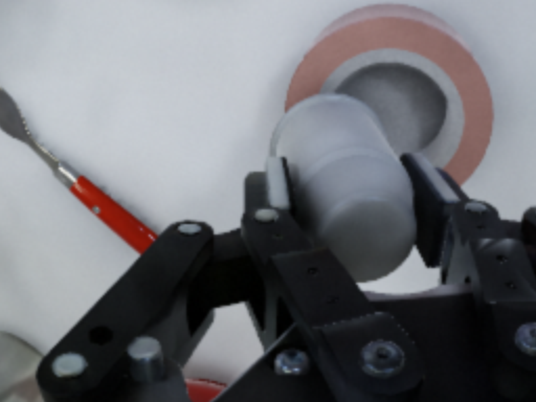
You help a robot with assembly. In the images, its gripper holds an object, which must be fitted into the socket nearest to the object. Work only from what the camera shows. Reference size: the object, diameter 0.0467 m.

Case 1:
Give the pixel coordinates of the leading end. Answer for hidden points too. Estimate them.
x=328, y=149

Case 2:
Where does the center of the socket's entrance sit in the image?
x=388, y=123

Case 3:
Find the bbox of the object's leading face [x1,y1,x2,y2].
[269, 92, 385, 202]

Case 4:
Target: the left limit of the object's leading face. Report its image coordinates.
x=269, y=145

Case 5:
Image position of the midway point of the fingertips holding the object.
x=342, y=180

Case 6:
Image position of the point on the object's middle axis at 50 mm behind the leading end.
x=352, y=207

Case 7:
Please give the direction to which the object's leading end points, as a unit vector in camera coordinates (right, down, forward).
[0.03, -0.29, 0.96]

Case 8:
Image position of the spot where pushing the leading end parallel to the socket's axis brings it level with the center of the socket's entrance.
x=330, y=140

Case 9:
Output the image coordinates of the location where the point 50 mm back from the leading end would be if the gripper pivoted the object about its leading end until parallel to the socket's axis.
x=307, y=221

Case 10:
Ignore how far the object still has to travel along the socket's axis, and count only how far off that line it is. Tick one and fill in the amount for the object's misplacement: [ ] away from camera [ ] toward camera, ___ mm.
Away from camera, 11 mm

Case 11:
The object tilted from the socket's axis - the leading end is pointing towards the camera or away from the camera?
away
